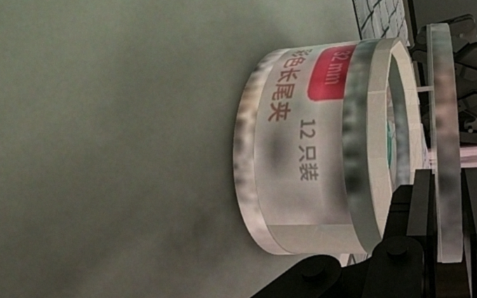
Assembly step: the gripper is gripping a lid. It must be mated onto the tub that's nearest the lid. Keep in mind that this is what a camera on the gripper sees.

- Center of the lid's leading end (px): (432, 136)
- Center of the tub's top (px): (408, 140)
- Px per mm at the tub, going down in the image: 2.1
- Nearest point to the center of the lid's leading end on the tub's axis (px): (434, 139)
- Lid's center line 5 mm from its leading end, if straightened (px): (443, 135)
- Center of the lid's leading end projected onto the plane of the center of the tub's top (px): (404, 138)
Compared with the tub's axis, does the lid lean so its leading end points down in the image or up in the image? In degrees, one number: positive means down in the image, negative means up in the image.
-1
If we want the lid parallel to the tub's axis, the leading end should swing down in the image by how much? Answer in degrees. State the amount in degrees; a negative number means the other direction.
1
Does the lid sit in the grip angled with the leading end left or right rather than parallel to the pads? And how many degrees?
89 degrees left
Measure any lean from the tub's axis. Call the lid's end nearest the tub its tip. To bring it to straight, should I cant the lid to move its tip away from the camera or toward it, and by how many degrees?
Tip away from the camera, 6°
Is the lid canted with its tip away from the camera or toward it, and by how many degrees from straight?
Tip toward the camera, 6°
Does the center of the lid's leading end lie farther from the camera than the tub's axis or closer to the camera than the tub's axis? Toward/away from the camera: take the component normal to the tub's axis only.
Closer
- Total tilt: 6 degrees
